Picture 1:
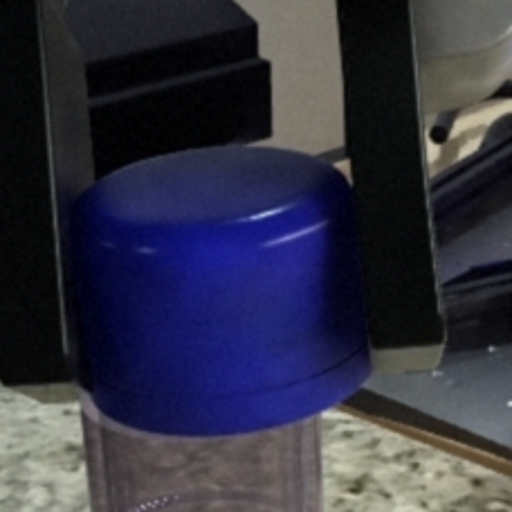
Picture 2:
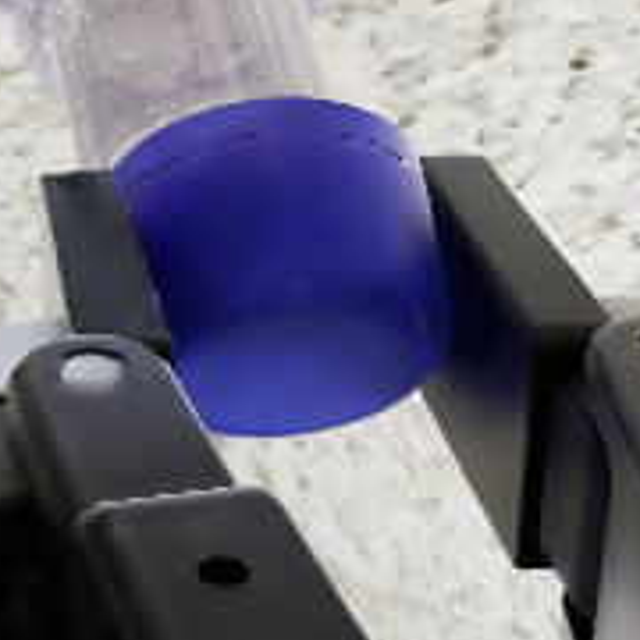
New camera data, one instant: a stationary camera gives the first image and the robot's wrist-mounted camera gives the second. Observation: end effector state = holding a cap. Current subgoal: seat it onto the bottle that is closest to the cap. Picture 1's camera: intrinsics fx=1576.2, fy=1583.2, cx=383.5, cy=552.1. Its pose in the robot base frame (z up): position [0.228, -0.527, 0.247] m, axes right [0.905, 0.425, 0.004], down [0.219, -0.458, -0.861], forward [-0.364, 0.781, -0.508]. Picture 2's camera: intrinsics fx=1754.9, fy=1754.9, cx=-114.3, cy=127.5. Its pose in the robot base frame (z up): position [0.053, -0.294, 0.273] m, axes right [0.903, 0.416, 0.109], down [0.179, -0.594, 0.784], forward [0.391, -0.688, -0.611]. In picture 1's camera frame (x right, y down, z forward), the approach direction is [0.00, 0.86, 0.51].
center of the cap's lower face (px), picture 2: (257, 191)
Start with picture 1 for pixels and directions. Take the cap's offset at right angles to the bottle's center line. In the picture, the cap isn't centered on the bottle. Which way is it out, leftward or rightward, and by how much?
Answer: Rightward, 3.5 mm
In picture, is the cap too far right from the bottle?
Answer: Yes
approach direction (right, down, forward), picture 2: [-0.11, -0.78, 0.61]
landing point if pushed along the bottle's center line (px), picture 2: (251, 170)
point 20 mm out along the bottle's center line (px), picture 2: (266, 350)
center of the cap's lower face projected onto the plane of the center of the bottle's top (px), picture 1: (234, 392)
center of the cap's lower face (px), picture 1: (233, 370)
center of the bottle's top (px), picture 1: (200, 388)
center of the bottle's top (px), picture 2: (215, 169)
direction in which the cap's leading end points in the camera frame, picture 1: [0.08, 0.85, 0.52]
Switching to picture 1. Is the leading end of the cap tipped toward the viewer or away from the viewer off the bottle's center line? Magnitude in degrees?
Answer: 1 deg away
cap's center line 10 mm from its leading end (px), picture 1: (220, 279)
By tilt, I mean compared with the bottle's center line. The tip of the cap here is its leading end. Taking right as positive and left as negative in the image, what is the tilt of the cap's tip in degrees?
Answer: 5°
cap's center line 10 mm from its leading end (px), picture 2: (273, 281)
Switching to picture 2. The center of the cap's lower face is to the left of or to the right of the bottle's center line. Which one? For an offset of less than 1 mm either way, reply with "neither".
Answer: right
